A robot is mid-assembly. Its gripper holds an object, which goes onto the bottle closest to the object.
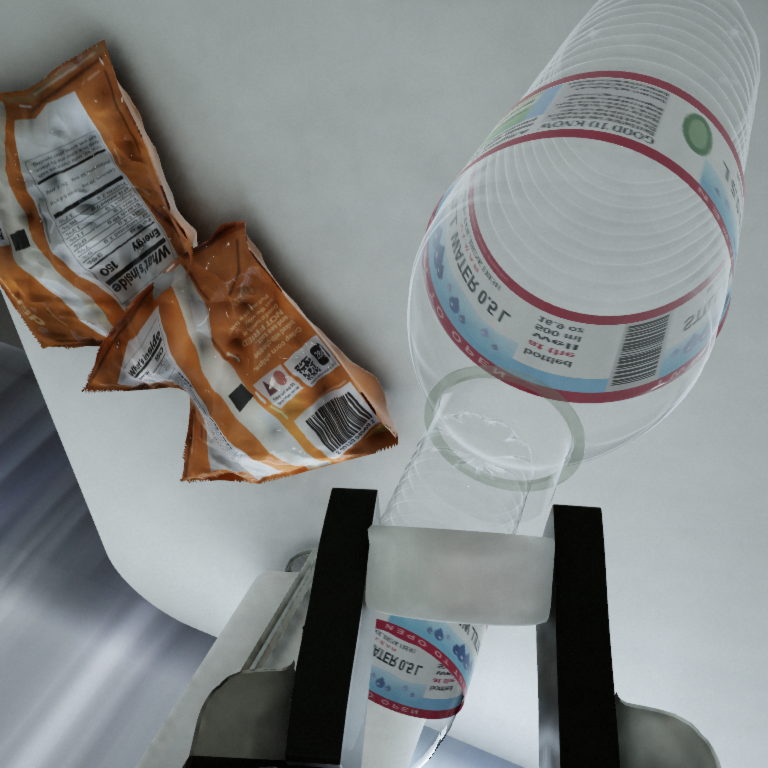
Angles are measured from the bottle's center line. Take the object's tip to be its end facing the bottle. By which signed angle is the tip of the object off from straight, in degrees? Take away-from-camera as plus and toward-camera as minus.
-34.8°
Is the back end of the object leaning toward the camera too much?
No
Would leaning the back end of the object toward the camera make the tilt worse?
No
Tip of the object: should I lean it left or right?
Right.
